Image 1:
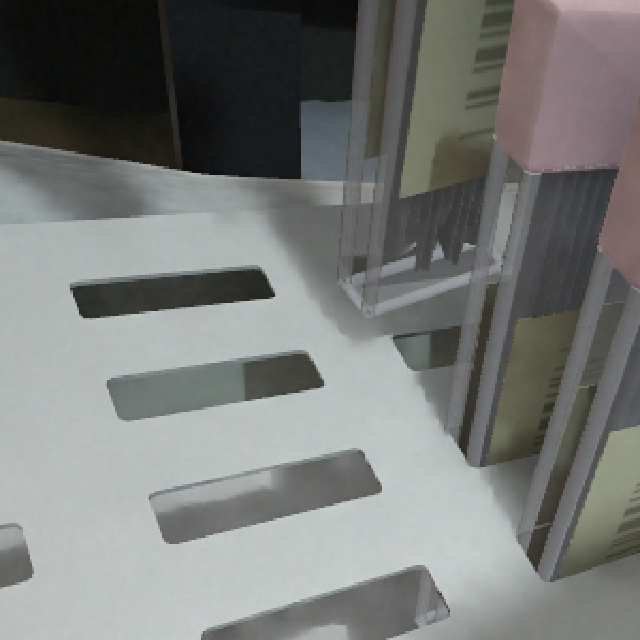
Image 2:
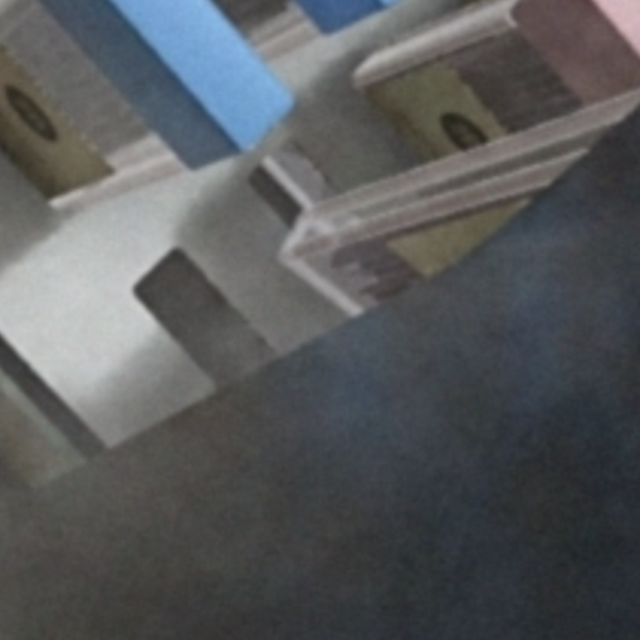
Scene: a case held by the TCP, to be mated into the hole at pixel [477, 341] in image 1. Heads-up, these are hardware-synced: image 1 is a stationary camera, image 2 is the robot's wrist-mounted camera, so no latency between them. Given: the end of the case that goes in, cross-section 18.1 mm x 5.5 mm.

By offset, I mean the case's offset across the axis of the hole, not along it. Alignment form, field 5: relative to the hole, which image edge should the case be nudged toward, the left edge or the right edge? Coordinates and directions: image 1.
Right edge
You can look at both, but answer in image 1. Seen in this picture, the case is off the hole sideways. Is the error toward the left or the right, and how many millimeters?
Toward the left, 6 mm
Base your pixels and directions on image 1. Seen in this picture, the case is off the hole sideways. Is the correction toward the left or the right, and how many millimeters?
Toward the right, 6 mm
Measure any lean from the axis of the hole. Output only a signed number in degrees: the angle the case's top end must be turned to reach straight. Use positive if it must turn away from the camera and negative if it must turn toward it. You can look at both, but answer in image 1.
10
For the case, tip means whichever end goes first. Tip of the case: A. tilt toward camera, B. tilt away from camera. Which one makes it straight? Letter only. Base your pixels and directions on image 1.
A
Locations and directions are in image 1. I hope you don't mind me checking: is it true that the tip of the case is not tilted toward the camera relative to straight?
Yes
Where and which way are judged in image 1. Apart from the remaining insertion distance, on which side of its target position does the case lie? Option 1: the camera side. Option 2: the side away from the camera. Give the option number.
2
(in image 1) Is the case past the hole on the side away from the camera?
Yes
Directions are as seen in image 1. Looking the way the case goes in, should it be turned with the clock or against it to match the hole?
With it
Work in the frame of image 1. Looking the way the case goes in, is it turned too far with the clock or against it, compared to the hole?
Against it
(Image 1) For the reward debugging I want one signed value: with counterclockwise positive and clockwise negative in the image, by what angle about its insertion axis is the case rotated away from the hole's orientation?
12°
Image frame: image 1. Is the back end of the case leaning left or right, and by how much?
Right, 3°
